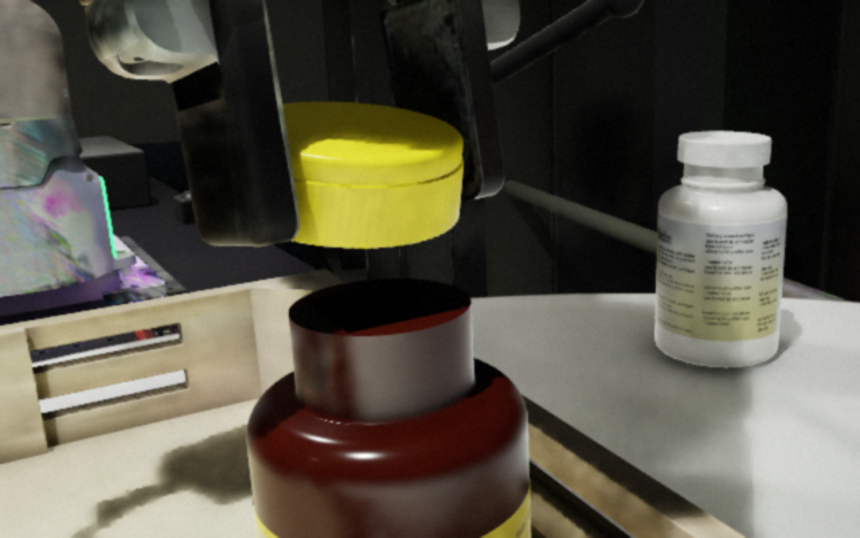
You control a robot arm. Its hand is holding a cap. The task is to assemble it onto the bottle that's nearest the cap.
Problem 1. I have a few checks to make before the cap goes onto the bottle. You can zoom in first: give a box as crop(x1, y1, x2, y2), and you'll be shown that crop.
crop(160, 30, 530, 400)
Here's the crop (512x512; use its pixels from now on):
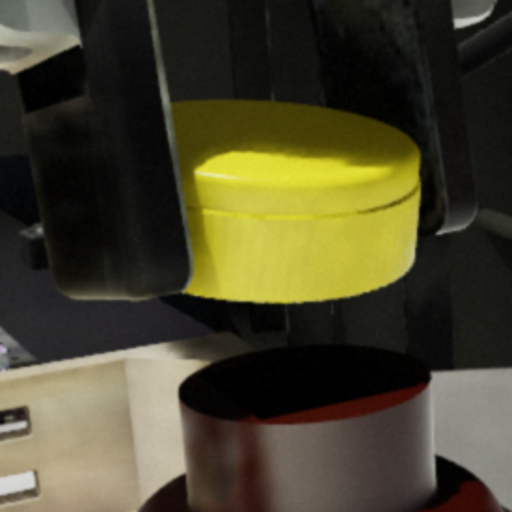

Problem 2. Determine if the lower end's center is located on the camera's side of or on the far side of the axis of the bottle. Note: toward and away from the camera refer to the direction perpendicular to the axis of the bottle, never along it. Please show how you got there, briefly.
Lower end at [258, 244], bottle at [305, 380]
Gap along the axis ≈ 16.5 mm
Pushed straight on, it lands at [268, 367]
Its miss has a component of 16.0 px away from the camera
Scale that way ≈ 2.32 px/mm
Offset = 16.0 / 2.32 = 6.9 mm
Final answer: far side

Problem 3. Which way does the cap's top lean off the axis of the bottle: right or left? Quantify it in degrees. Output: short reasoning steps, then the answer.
Lower end at [258, 244]
10 mm back along its center line: [262, 168]
If it were straight, that would be at [252, 166]
The difference has a component of 9.3 px right
At about 8.0 px/mm, that's 9.3 / 8.0 = 1.2 mm
Its top leans asin(1.2 / 10) = 7° that way, so its lower end points left
Final answer: 7° right

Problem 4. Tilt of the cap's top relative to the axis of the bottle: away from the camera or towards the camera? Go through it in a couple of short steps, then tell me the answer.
If it were straight, the cap would be seen about 79° from end-on
It's seen about 71° from end-on
Its top leans 79 - 71 = 8° towards the camera, so its lower end points away from the camera
Final answer: towards

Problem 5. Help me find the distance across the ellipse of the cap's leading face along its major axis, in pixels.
316

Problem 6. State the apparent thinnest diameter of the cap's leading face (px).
105

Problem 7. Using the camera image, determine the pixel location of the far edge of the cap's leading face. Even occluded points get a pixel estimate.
[259, 198]

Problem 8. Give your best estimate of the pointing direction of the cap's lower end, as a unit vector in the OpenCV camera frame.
[-0.08, 0.92, 0.39]

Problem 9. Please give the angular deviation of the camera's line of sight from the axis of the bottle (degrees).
72

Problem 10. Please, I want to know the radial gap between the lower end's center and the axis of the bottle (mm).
8.3
